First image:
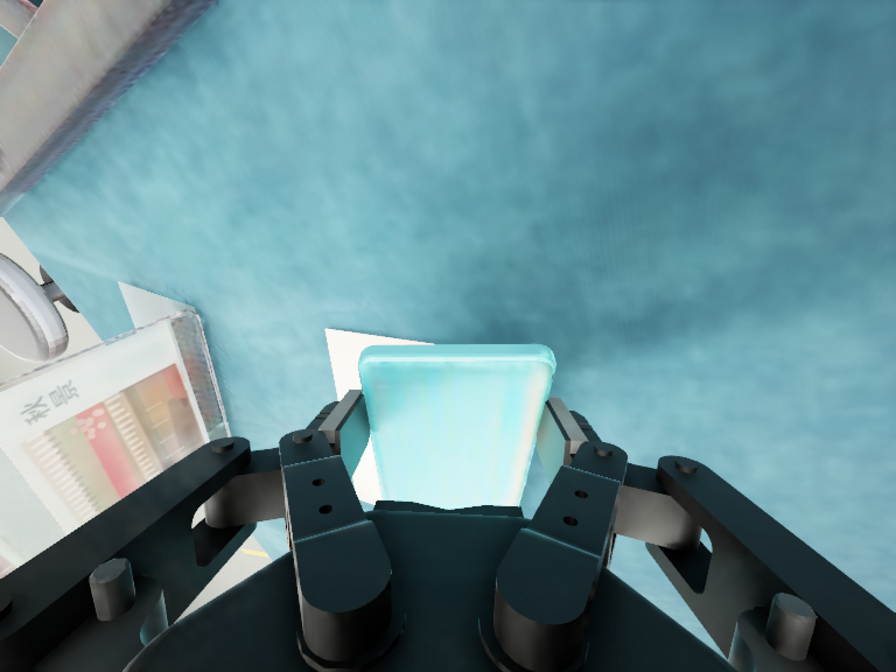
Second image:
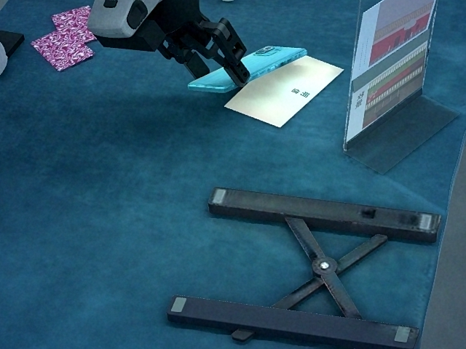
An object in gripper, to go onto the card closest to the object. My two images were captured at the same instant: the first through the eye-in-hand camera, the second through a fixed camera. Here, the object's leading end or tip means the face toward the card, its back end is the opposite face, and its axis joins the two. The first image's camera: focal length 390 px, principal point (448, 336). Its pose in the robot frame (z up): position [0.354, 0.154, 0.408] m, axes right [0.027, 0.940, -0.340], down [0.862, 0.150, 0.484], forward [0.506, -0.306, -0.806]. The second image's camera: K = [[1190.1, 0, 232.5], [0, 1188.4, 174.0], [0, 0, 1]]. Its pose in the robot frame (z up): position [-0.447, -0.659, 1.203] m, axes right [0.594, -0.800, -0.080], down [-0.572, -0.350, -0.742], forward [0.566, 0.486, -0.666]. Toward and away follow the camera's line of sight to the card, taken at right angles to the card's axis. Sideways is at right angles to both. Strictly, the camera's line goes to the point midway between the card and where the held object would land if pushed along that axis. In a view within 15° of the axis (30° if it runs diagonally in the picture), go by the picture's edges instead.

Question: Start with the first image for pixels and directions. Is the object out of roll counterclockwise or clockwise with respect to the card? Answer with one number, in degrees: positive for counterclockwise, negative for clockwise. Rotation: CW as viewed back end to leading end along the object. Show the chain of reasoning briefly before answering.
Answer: Across its leading end, its midline runs from (372, 460) to (525, 465)
Matched to the card, that would run from (373, 462) to (526, 462)
So it's rolled about 4° clockwise
Answer: -4
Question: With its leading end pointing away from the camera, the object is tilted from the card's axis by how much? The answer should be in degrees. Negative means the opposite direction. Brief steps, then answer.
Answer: Leading end at (448, 462)
10 mm back along its center line: (447, 483)
If it were straight, that would be at (440, 479)
The difference has a component of 1.3 px away from the camera
At about 1.38 px/mm, that's 1.3 / 1.38 = 0.9 mm
Its back end leans asin(0.9 / 10) = 5° that way, so its leading end points towards the camera
Answer: -5
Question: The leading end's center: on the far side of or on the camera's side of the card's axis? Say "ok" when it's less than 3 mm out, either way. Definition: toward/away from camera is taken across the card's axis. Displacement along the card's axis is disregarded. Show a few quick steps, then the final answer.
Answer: The first image: leading end at (448, 462), card at (409, 443)
The second image: leading end at (248, 71), card at (283, 86)
Let g be the gap along the axis, d the offset away from the first image's camera, and s the offset to the right in the first image
s ≈ 22.7 mm
In the first image it looks -1.7 mm out along the axis: 0.79 g + 0.61 d - 0.04 s = -1.7
In the second image it looks -42.6 mm across the axis (right is positive): 0.86 d - 0.51 s = -42.6
Solving: g = 26.9 mm, d = -36.1 mm
Answer: camera's side
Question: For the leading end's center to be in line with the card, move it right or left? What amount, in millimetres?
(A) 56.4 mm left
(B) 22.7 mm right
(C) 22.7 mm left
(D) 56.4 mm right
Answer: C
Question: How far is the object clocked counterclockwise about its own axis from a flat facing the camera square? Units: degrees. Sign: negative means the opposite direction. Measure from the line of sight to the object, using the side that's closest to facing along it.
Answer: 1
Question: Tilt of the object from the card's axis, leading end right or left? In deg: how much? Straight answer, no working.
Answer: left, 21°
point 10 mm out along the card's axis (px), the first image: (401, 455)
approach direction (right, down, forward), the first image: [0.34, -0.48, 0.81]
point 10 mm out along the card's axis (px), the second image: (283, 80)
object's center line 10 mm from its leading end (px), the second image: (247, 64)
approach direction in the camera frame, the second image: [0.08, 0.74, 0.67]
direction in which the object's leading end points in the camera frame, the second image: [0.18, 0.92, 0.35]
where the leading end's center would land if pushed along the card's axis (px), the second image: (250, 88)
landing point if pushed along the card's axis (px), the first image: (465, 424)
